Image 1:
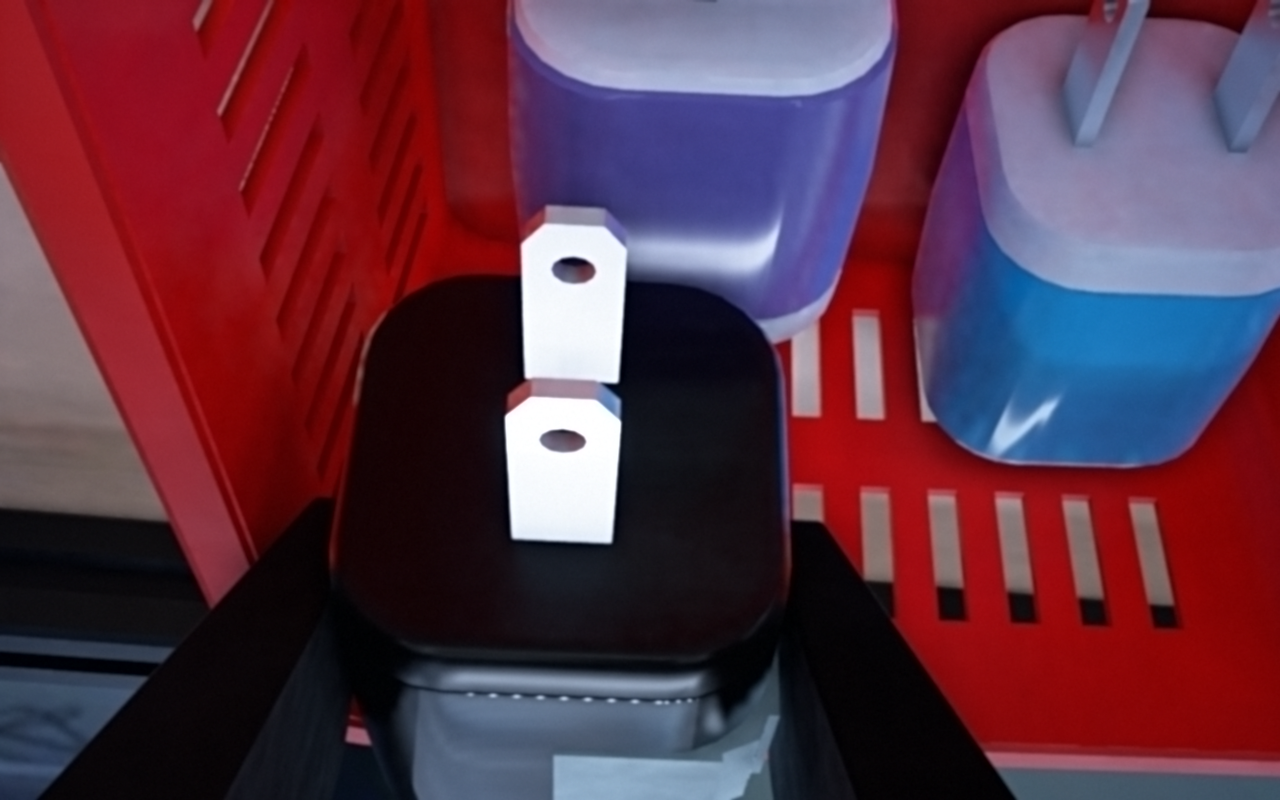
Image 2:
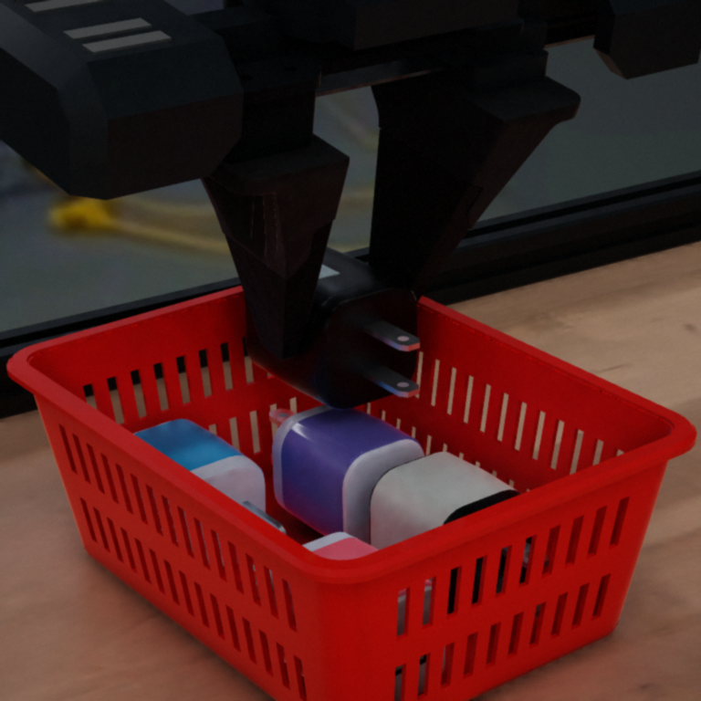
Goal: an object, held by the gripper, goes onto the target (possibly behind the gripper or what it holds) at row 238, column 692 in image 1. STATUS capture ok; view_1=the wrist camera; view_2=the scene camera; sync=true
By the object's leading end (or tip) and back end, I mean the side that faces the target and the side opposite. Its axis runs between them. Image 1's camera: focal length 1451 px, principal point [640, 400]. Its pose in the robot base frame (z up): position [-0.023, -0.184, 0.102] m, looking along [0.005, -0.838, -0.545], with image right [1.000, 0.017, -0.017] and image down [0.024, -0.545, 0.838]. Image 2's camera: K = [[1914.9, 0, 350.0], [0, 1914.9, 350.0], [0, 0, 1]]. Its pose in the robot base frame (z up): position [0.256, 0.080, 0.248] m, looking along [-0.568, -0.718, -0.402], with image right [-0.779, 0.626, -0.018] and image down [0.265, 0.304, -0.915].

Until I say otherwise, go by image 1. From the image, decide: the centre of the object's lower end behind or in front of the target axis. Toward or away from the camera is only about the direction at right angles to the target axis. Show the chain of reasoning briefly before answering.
Image 1: leading end at [575, 402], target at [692, 238]
Image 2: leading end at [330, 381], target at [347, 424]
Let g be the gap along the axis, d the offset away from image 1's camera, and s the offset to the right in image 1
s ≈ -9.0 mm
In image 1 it looks 13.7 mm out along the axis: 0.77 g + 0.63 d + 0.03 s = 13.7
In image 2 it looks -4.3 mm across the axis (right is positive): -0.62 d - 0.79 s = -4.3
Solving: g = 3.1 mm, d = 18.4 mm
Answer: behind
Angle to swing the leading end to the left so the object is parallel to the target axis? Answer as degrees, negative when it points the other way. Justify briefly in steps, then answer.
Leading end at [575, 402]
30 mm back along its center line: [555, 742]
If it were straight, that would be at [558, 744]
The difference has a component of 3.0 px to the left
At about 13.6 px/mm, that's 3.0 / 13.6 = 0.2 mm
Its back end leans asin(0.2 / 30) = 0° that way
Answer: 0
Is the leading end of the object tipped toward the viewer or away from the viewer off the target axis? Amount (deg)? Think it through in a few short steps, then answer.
Leading end at [575, 402]
30 mm back along its center line: [555, 742]
If it were straight, that would be at [558, 744]
The difference has a component of 1.8 px toward the viewer
At about 4.72 px/mm, that's 1.8 / 4.72 = 0.4 mm
Its back end leans asin(0.4 / 30) = 1° that way, so its leading end points away from the viewer
Answer: away, 1°
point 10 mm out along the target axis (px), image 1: [693, 347]
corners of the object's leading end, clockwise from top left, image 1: [416, 256], [739, 272], [698, 515], [447, 503]
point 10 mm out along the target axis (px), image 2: [346, 389]
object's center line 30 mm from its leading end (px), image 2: [329, 277]
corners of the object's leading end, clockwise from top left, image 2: [254, 369], [325, 348], [409, 393], [335, 417]
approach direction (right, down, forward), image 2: [0.02, 0.92, 0.40]
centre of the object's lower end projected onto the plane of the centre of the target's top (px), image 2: [330, 391]
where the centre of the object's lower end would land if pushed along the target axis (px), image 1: [577, 372]
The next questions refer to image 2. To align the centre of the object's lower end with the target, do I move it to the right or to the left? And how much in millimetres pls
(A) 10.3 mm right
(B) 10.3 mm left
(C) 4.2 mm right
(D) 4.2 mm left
C
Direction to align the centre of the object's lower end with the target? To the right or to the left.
right
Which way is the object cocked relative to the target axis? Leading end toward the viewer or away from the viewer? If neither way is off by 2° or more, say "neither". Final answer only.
neither
